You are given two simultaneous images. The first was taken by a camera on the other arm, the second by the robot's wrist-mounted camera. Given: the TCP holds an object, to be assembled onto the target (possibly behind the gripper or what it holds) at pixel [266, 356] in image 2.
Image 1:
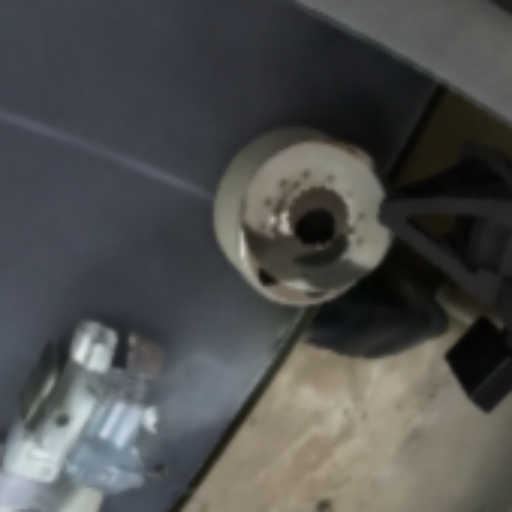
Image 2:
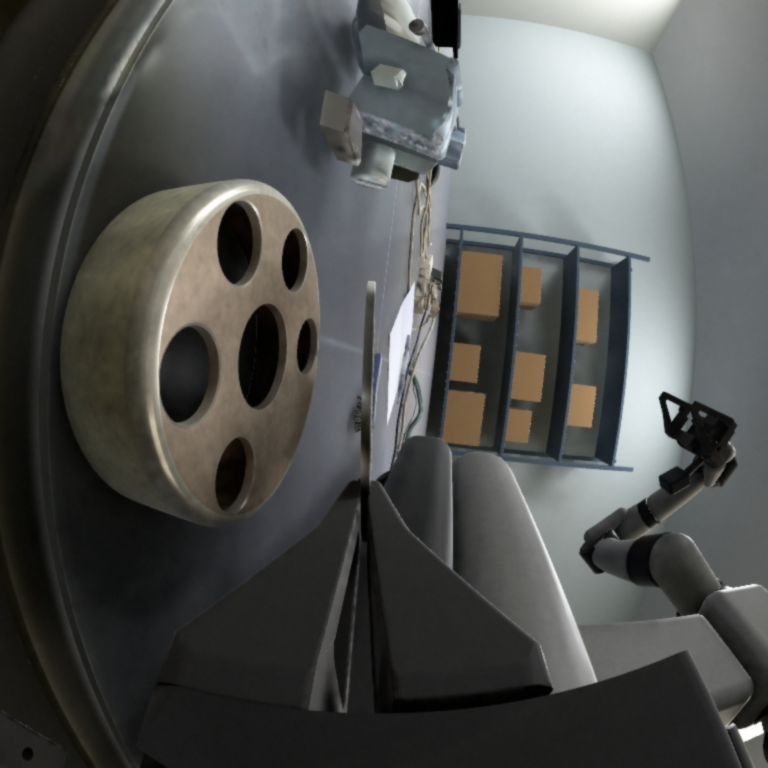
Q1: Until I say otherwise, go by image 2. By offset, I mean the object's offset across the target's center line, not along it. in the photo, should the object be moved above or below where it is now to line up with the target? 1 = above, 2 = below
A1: 1

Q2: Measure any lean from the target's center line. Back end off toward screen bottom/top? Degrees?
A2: Toward screen top, 6°

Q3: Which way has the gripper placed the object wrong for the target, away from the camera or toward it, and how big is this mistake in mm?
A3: Away from the camera, 30 mm.

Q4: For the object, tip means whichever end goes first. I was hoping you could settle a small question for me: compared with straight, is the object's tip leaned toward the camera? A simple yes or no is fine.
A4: Yes
